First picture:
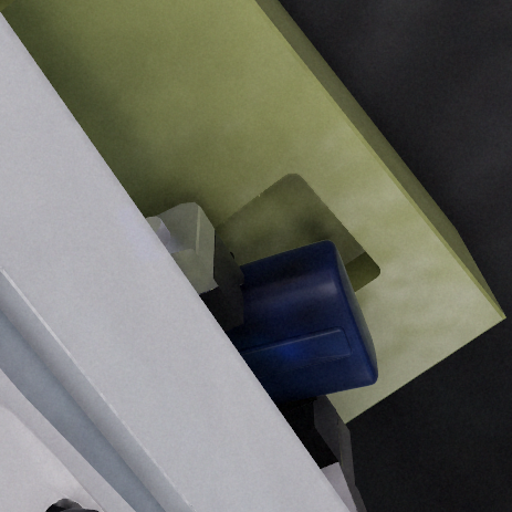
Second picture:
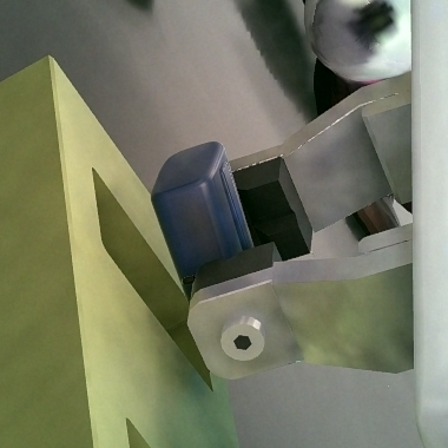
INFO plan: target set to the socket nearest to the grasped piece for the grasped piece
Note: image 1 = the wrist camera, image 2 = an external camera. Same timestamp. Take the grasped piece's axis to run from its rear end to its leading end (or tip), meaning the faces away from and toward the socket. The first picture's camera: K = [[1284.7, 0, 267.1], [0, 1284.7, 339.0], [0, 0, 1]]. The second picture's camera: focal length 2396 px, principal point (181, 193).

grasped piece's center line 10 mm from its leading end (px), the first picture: (247, 351)
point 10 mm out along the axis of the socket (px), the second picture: (197, 256)
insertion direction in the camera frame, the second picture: [-0.86, 0.47, 0.19]
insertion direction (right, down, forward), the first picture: [-0.20, -0.61, 0.76]
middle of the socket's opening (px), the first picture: (243, 291)
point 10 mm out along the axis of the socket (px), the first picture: (254, 325)
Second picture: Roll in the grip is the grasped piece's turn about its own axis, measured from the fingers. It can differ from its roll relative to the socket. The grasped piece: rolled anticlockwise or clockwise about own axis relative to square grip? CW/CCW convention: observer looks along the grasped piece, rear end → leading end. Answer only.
clockwise
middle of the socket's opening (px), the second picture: (152, 280)
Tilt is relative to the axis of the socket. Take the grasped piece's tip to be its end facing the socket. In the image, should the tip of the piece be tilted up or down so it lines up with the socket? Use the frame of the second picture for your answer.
down
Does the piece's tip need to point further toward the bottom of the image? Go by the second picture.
Yes
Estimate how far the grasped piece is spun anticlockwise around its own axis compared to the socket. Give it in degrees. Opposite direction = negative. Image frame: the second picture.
-16
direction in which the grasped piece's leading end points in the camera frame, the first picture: [0.03, -0.60, 0.80]
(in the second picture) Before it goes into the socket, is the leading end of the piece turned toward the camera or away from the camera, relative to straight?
away
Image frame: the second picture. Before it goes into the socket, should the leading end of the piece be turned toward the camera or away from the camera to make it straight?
toward
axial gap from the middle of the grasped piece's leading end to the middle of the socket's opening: 7 mm
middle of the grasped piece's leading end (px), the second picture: (184, 265)
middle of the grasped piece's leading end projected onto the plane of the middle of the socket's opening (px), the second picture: (153, 281)
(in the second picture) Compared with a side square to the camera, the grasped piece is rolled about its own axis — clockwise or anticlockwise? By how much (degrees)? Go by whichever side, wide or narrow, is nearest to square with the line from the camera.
anticlockwise, 20°
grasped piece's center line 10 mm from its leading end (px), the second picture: (233, 252)
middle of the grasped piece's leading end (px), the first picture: (250, 316)
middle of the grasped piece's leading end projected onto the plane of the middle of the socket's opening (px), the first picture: (242, 292)
